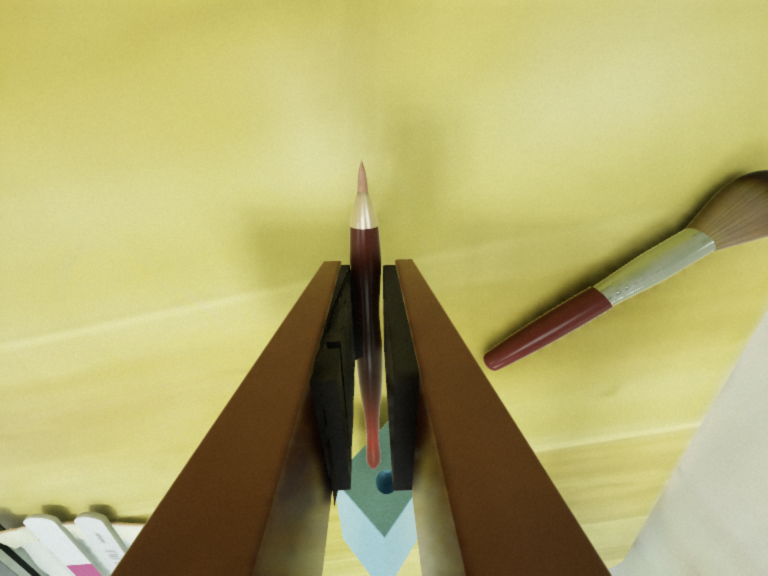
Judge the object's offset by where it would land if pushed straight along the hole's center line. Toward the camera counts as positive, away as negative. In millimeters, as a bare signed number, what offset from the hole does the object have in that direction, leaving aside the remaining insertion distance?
4
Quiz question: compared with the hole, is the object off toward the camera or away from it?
Toward it
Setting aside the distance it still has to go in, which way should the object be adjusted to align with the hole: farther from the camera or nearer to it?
Farther
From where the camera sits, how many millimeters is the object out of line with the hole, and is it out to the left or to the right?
5 mm, to the left
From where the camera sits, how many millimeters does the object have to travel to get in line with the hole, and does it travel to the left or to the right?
5 mm, to the right
